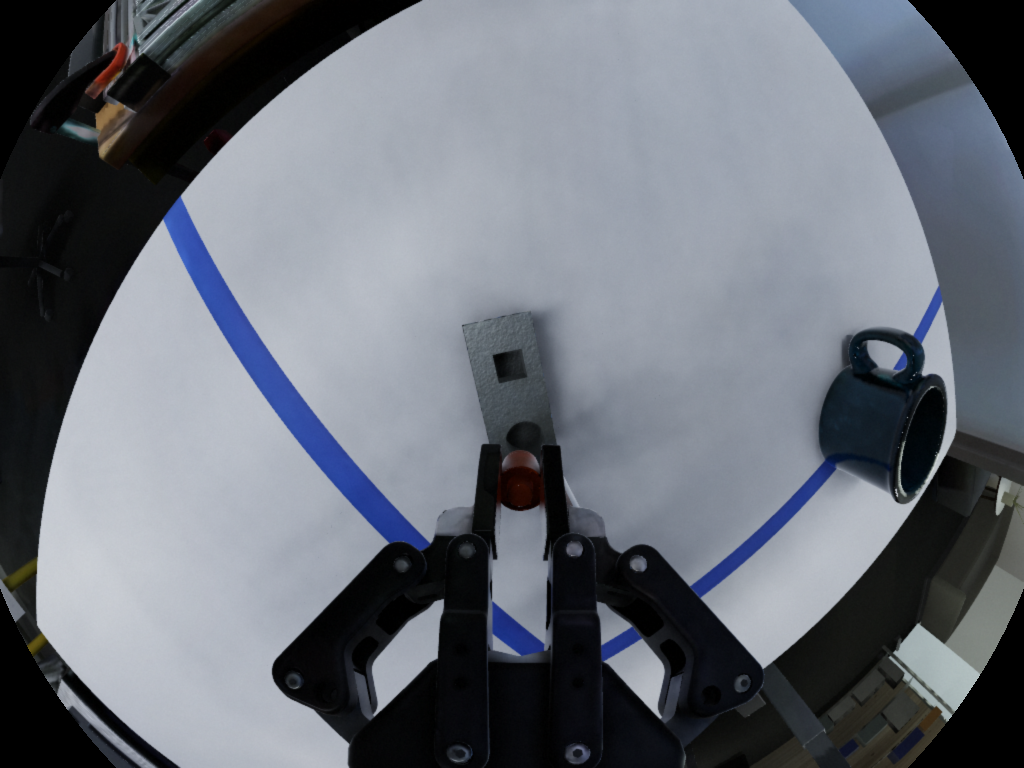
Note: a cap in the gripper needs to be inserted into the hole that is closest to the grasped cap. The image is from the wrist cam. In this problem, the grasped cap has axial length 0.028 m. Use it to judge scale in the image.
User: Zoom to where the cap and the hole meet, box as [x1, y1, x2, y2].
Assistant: [440, 390, 560, 510]
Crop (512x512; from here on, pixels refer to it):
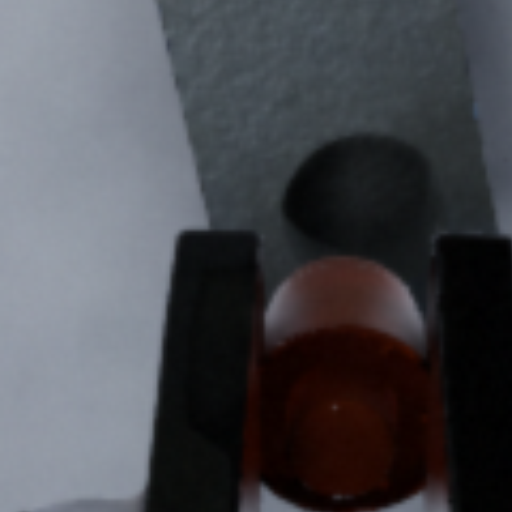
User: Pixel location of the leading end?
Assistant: (342, 326)
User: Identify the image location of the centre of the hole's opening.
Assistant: (367, 215)
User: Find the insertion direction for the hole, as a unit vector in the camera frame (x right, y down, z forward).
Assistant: [-0.07, -0.17, 0.98]
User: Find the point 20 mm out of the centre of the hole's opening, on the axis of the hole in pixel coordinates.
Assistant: (386, 271)
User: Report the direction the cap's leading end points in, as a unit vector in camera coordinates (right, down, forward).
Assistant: [0.02, -0.16, 0.99]
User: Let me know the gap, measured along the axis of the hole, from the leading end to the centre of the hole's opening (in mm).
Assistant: 42.0
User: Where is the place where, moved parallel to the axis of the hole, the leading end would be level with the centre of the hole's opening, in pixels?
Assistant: (310, 197)
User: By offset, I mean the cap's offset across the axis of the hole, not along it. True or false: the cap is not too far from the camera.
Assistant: True
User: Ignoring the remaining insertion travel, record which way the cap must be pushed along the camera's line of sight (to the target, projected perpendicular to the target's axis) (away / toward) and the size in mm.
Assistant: Away, 4.4 mm
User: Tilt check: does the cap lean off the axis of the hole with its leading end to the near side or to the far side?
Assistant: far side
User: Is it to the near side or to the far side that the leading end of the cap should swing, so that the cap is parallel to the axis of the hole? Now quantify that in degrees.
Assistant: 2 degrees to the near side
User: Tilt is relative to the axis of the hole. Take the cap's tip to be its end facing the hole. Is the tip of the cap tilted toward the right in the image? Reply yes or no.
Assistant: yes
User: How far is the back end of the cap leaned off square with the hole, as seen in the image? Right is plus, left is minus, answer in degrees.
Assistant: -5°
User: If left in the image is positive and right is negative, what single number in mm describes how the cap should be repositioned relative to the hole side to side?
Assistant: -6.1 mm
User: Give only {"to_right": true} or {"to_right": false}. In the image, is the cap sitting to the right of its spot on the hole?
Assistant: {"to_right": false}
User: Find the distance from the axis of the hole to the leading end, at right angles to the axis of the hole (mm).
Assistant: 7.5
